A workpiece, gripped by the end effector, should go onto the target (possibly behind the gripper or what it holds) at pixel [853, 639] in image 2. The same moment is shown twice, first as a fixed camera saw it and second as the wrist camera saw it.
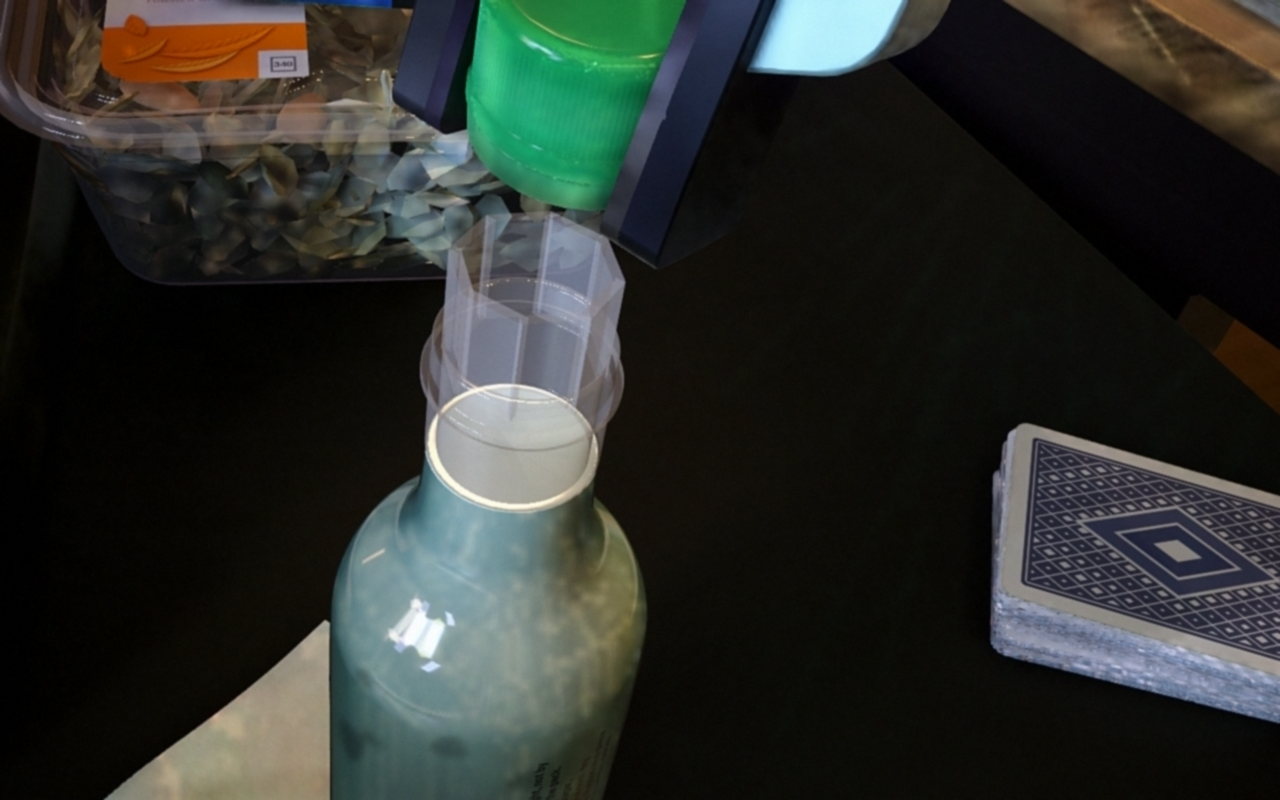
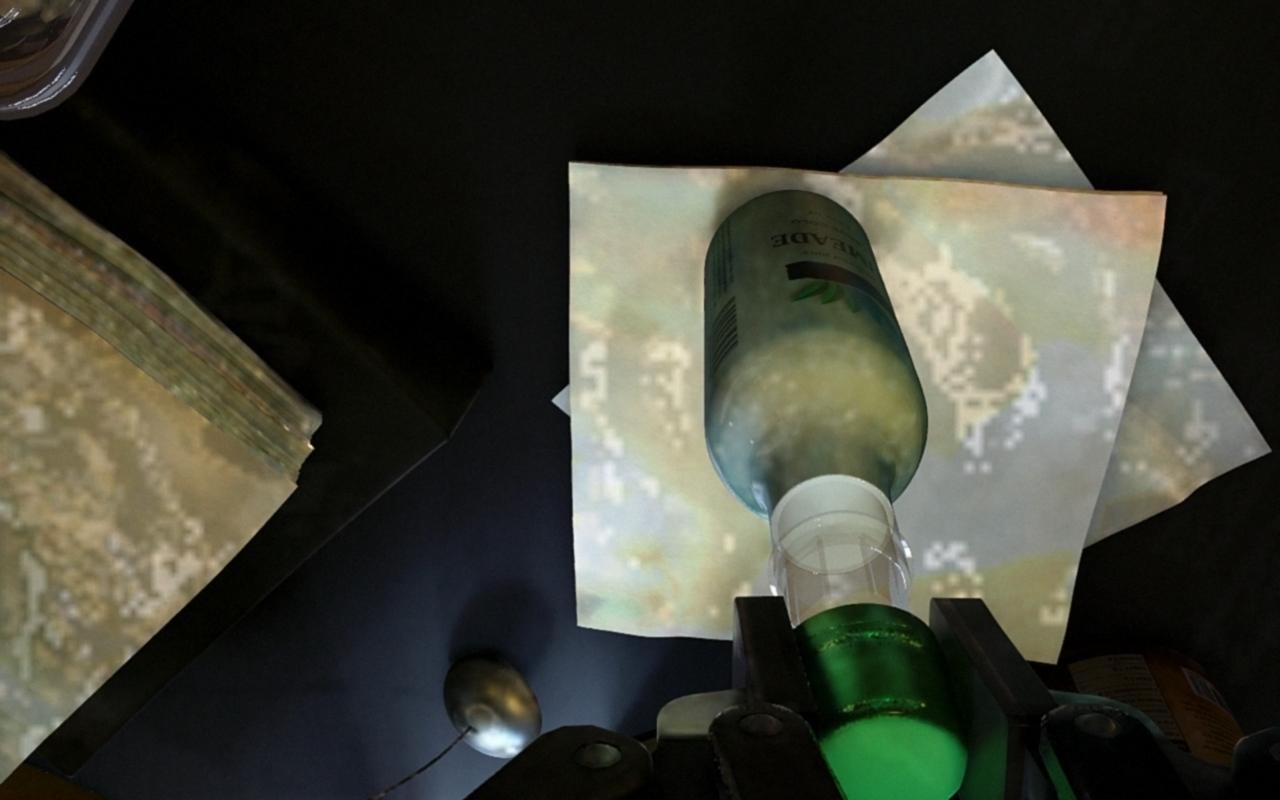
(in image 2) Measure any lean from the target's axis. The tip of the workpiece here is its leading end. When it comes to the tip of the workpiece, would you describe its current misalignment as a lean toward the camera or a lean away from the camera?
Toward
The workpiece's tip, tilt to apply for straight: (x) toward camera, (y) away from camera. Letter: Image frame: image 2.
y
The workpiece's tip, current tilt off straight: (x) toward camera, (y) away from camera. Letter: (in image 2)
x
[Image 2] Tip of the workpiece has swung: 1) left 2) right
1
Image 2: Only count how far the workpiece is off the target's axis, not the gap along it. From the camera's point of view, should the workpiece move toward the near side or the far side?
Toward the far side.
